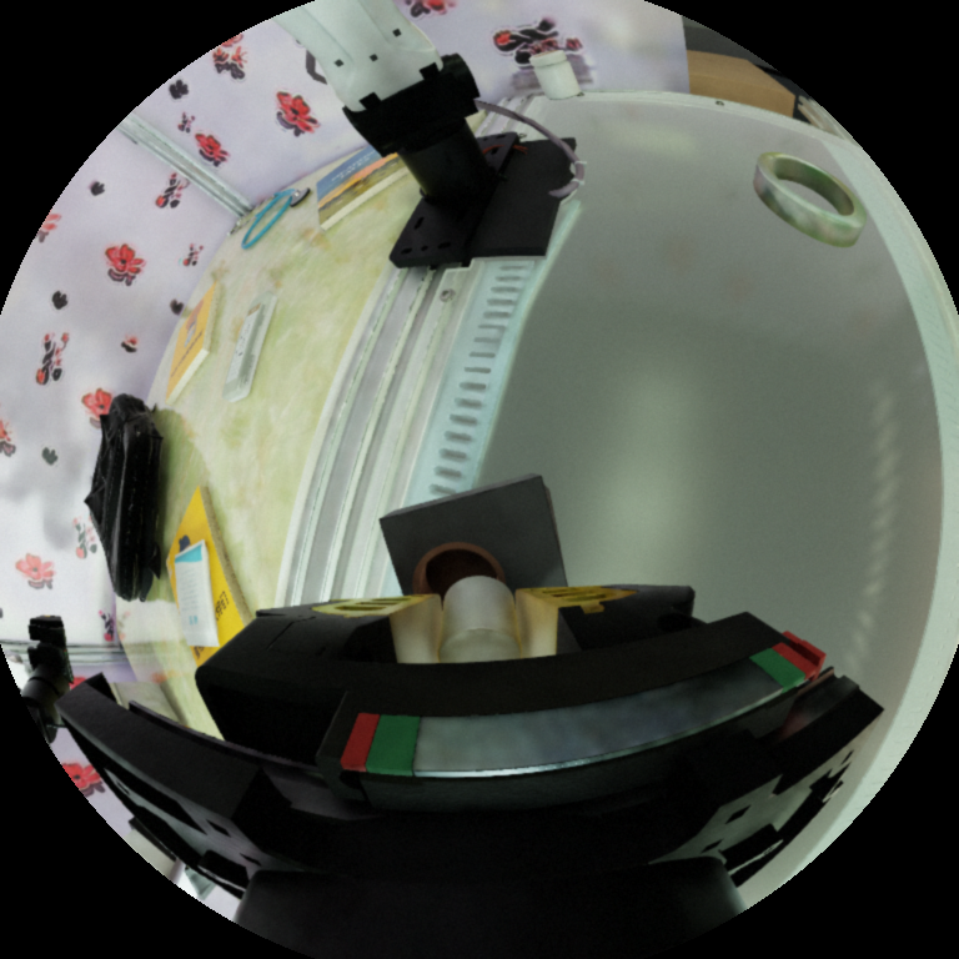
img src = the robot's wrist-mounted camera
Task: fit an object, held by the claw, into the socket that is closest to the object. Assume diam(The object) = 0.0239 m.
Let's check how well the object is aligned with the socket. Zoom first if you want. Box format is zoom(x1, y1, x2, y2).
zoom(410, 520, 590, 700)
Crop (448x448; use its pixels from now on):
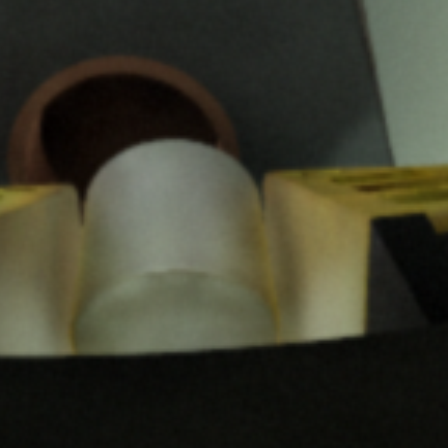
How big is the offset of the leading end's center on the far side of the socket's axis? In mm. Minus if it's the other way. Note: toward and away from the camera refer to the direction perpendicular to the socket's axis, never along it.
4.6
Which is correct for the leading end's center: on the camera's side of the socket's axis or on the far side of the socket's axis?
Far side
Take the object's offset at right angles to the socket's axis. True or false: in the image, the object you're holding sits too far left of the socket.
False
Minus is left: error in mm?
7.3 mm
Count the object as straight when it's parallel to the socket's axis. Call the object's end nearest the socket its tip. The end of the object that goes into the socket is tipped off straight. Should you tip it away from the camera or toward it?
away
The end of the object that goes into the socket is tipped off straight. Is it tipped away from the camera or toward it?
toward
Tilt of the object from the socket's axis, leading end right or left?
Left
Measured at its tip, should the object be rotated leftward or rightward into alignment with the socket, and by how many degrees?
Rightward, 2°
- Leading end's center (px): (172, 211)
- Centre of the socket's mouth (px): (123, 167)
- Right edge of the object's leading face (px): (259, 215)
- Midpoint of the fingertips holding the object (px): (173, 222)
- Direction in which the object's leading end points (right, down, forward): [-0.01, -0.29, 0.96]
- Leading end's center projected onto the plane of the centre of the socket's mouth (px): (172, 201)
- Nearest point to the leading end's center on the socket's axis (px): (121, 177)
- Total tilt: 14 degrees
